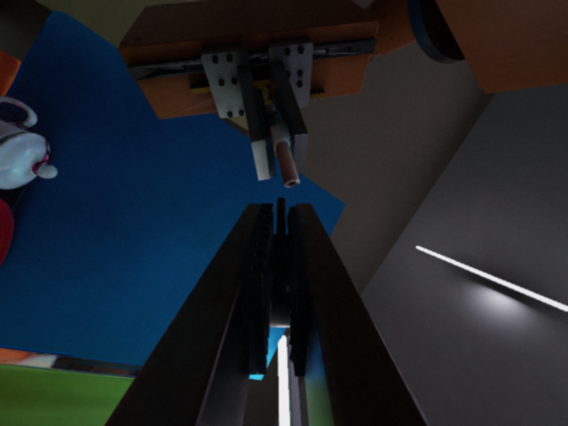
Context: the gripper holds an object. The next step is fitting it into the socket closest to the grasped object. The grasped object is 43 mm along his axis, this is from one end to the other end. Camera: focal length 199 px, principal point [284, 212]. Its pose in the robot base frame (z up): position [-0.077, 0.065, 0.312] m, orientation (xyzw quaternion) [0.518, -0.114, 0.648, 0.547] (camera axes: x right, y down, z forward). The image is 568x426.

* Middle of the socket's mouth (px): [291, 183]
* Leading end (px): [281, 198]
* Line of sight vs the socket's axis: 62.6°
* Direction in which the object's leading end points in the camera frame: [0.00, -0.93, 0.37]
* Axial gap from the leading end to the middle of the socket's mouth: 0.0060 m
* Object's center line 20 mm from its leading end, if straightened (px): [291, 250]
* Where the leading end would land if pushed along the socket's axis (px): [278, 184]
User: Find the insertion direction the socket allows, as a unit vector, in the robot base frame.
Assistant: [0.92, 0.00, -0.39]
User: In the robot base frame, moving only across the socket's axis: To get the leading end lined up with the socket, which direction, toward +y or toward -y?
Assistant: +y
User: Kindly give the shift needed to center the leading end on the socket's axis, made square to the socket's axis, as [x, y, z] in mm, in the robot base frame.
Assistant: [1.7, 2.8, 4.2]
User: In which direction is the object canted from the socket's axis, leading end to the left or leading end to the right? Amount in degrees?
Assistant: Right, 10.5°
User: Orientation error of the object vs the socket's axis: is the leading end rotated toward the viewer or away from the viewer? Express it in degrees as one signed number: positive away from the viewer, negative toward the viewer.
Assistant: 2.8
